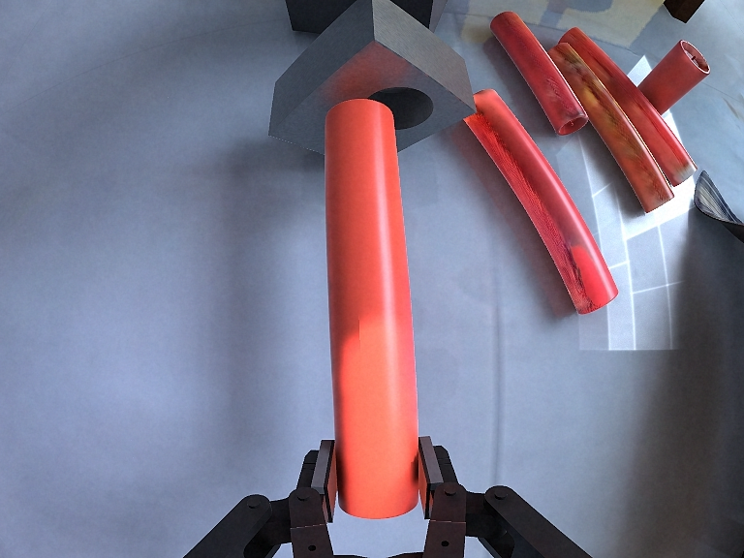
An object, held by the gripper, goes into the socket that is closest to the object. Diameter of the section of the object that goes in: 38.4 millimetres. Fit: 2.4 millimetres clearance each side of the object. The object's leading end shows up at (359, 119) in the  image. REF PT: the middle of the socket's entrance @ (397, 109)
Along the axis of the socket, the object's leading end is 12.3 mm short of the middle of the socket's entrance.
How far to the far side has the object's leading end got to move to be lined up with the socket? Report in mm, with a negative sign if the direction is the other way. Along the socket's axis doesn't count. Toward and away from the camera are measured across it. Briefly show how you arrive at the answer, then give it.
Leading end at (359, 119), socket at (397, 109)
Gap along the axis ≈ 12.3 mm
Pushed straight in, it lands at (359, 102)
Its miss has a component of 9.1 px to the near side
Scale that way ≈ 1.03 px/mm
Offset = 9.1 / 1.03 = 8.8 mm
So: 8.8

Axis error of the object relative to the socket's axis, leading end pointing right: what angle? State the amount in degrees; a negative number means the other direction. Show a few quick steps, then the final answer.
Leading end at (359, 119)
50 mm back along its center line: (362, 198)
If it were straight, that would be at (361, 198)
The difference has a component of 1.1 px right
At about 1.98 px/mm, that's 1.1 / 1.98 = 0.6 mm
Its tail end leans asin(0.6 / 50) = 1° that way, so its leading end points left
So: -1

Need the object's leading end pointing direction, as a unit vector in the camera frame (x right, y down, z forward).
[-0.04, -0.98, 0.19]

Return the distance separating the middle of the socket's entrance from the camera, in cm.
22.0 cm

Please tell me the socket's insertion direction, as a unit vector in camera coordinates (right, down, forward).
[-0.03, -0.98, 0.19]

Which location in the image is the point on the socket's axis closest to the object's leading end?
(399, 126)
